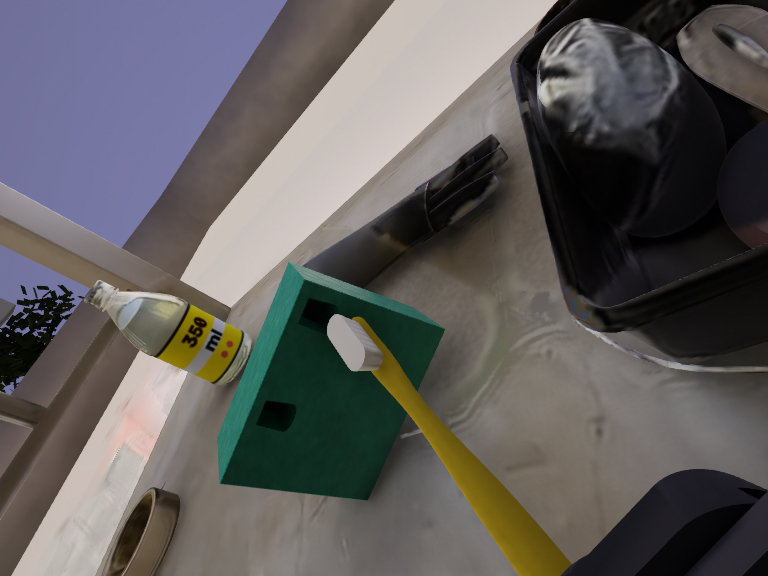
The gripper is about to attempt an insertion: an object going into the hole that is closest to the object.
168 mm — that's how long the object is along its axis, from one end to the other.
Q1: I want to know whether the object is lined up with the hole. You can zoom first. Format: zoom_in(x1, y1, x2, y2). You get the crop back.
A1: zoom_in(270, 250, 420, 400)
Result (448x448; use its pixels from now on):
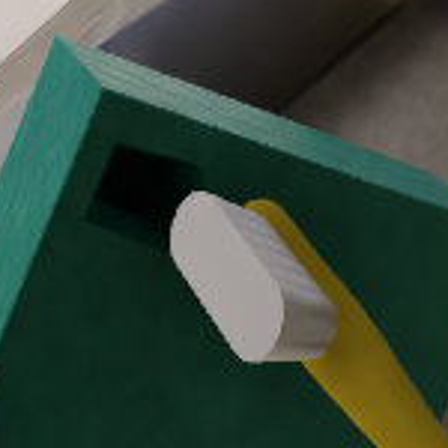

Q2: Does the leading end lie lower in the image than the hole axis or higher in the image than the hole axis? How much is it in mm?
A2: Higher, 2.6 mm

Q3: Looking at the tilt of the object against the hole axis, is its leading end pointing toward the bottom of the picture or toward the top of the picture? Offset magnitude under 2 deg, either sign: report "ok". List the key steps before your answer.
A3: Leading end at [215, 214]
30 mm back along its center line: [316, 350]
If it were straight, that would be at [288, 296]
The difference has a component of 63.8 px toward the bottom of the picture
At about 7.62 px/mm, that's 63.8 / 7.62 = 8.4 mm
Its back end leans asin(8.4 / 30) = 16° that way, so its leading end points toward the top of the picture
Answer: Up

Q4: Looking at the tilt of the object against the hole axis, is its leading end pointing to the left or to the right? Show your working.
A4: Leading end at [215, 214]
30 mm back along its center line: [316, 350]
If it were straight, that would be at [288, 296]
The difference has a component of 32.1 px to the right
At about 7.91 px/mm, that's 32.1 / 7.91 = 4.1 mm
Its back end leans asin(4.1 / 30) = 8° that way, so its leading end points to the left
Answer: Left

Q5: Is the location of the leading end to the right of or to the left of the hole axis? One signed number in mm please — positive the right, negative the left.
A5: +5.3

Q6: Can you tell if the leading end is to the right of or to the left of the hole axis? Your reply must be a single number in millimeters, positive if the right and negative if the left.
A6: +5.3
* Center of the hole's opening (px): [148, 197]
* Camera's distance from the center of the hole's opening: 19.5 cm
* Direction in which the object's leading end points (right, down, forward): [-0.48, -0.50, 0.72]
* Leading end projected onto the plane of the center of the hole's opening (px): [182, 176]
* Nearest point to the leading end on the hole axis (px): [179, 237]
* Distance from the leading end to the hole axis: 6.0 mm
